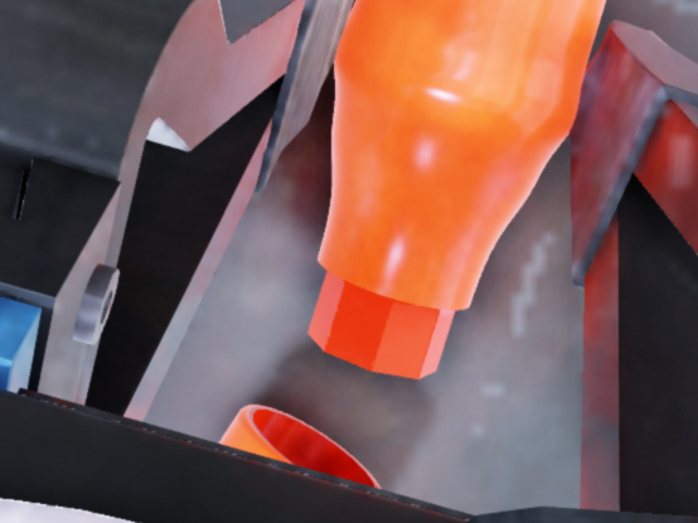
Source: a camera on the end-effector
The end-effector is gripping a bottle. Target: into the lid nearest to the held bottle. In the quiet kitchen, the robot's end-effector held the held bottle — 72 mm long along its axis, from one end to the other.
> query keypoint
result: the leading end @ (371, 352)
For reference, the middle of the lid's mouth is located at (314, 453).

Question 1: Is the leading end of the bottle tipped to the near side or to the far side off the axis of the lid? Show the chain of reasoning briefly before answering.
If it were straight, the bottle would be seen about 80° from end-on
It's seen about 75° from end-on
Its rear end leans 80 - 75 = 5° to the near side, so its leading end points to the far side
Final answer: Far side
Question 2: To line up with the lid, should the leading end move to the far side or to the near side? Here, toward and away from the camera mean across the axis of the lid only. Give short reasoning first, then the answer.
Leading end at (371, 352), lid at (314, 453)
Gap along the axis ≈ 13.3 mm
Pushed straight in, it lands at (310, 446)
Its miss has a component of 2.9 px to the far side
Scale that way ≈ 2.26 px/mm
Offset = 2.9 / 2.26 = 1.3 mm
Final answer: Near side
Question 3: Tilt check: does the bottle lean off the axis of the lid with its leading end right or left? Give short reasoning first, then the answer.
Leading end at (371, 352)
30 mm back along its center line: (446, 112)
If it were straight, that would be at (509, 141)
The difference has a component of 67.9 px left
At about 8.46 px/mm, that's 67.9 / 8.46 = 8.0 mm
Its rear end leans asin(8.0 / 30) = 15° that way, so its leading end points right
Final answer: Right
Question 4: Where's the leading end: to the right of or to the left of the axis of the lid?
Left
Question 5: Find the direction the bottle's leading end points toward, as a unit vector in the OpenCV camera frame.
[-0.30, 0.95, 0.07]
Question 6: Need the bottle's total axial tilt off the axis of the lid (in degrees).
16°
